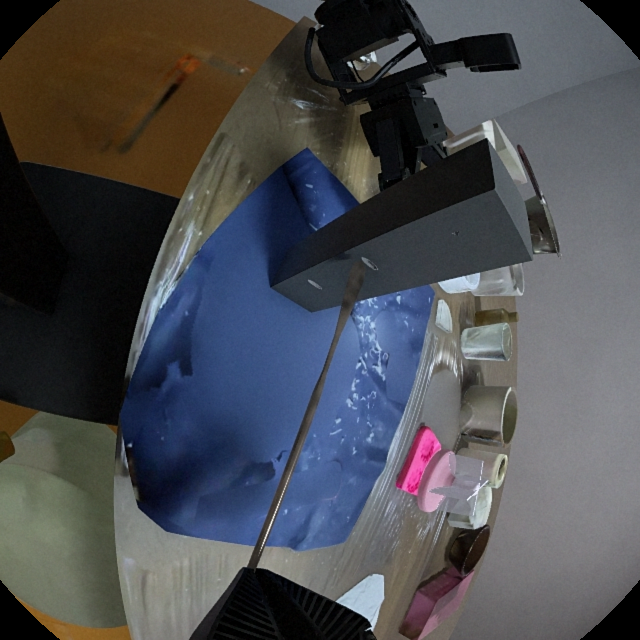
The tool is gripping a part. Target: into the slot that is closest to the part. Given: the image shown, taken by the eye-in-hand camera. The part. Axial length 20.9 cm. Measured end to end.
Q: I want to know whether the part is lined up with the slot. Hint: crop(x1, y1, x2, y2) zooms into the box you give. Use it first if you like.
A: crop(290, 220, 410, 340)
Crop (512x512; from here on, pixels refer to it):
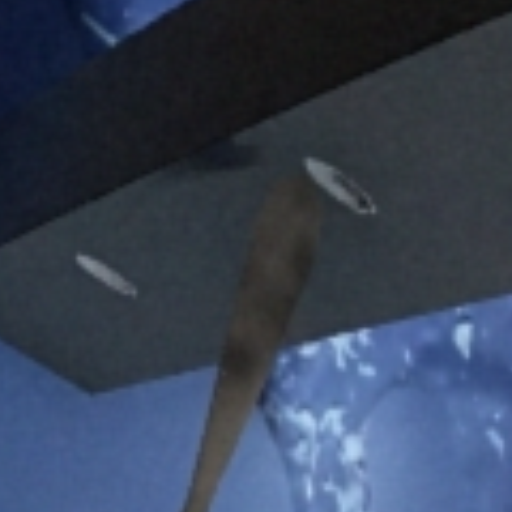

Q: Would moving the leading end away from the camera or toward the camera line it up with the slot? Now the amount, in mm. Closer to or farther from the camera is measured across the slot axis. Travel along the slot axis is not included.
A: Away, 6.6 mm

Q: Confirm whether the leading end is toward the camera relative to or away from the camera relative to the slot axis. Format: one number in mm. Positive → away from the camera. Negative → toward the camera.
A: -6.6

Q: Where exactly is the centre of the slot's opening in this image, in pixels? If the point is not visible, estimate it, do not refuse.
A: (340, 187)

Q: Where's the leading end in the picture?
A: (307, 177)

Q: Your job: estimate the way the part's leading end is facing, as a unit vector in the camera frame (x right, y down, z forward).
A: [0.32, -0.88, 0.36]

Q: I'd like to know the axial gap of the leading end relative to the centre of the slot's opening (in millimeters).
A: 4.6 mm

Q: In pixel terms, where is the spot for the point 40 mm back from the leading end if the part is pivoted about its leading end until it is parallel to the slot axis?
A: (207, 480)

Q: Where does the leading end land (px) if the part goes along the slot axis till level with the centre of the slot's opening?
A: (316, 147)
